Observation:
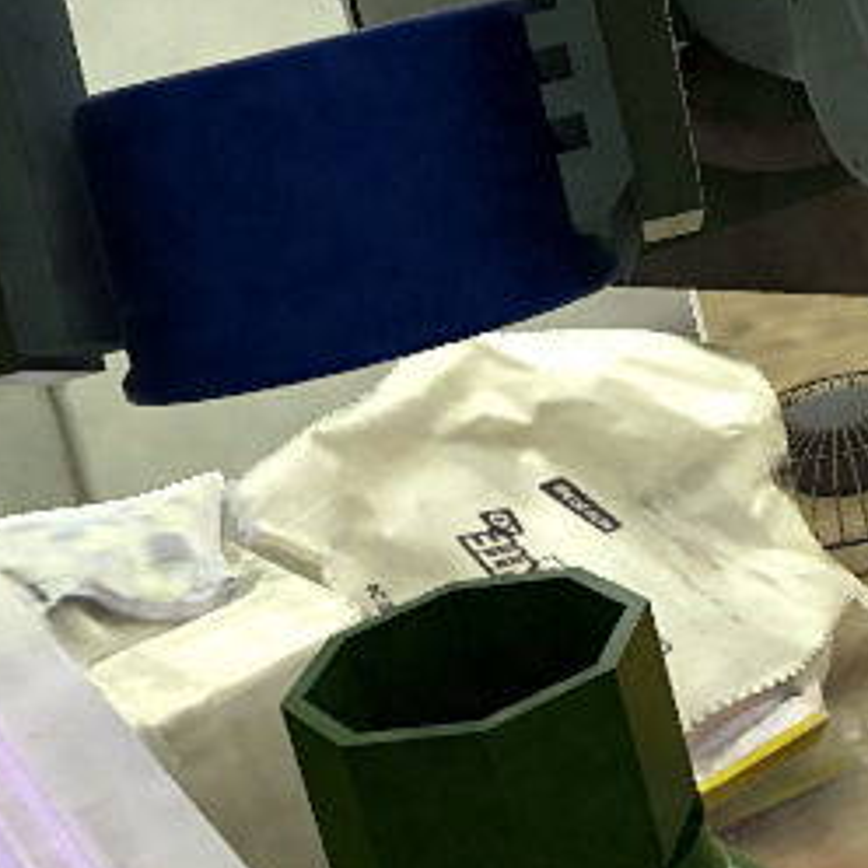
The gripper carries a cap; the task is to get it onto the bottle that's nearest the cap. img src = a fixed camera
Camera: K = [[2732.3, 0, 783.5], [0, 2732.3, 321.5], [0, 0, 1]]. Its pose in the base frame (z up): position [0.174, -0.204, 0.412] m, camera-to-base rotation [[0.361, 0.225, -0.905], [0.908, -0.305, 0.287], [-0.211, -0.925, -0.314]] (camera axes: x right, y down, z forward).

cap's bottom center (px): (377, 333)

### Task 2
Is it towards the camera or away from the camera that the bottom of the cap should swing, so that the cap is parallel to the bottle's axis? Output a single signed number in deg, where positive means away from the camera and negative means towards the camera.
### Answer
10

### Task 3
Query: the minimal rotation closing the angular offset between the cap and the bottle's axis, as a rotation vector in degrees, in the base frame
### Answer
[2, 10, 0]
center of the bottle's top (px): (465, 651)
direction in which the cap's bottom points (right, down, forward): [0.23, 0.96, 0.14]
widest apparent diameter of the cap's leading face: 512 px
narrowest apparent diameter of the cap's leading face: 56 px
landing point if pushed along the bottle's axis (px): (473, 676)
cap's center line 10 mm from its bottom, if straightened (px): (335, 182)

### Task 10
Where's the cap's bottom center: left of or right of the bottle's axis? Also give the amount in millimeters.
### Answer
0.0 mm

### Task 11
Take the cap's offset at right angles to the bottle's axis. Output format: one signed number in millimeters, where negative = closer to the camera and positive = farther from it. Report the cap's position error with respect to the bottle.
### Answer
-4.4

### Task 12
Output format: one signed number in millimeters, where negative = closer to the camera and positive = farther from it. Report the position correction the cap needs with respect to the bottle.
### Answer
4.4

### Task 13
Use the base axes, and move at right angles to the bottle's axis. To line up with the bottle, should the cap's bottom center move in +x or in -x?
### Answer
-x
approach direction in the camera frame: [0.21, 0.93, 0.31]
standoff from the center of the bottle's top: 24.3 mm
